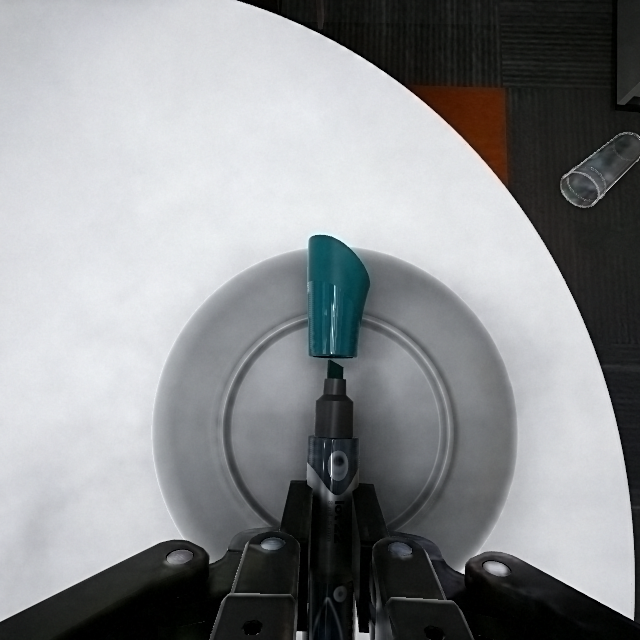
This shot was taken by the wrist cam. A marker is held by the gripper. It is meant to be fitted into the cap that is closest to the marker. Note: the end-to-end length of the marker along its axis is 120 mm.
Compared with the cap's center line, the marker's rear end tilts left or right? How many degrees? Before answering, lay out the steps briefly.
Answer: Leading end at (333, 360)
50 mm back along its center line: (328, 523)
If it were straight, that would be at (328, 521)
The difference has a component of 0.0 px right
At about 3.25 px/mm, that's 0.0 / 3.25 = 0.0 mm
Its rear end leans asin(0.0 / 50) = 0° that way
Final answer: 0°
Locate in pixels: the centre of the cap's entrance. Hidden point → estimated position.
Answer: (332, 357)
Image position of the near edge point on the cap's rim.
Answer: (332, 355)
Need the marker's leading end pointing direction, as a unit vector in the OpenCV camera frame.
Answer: [0.03, -0.98, 0.19]
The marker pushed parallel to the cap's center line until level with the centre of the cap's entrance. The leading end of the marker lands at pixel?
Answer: (333, 356)
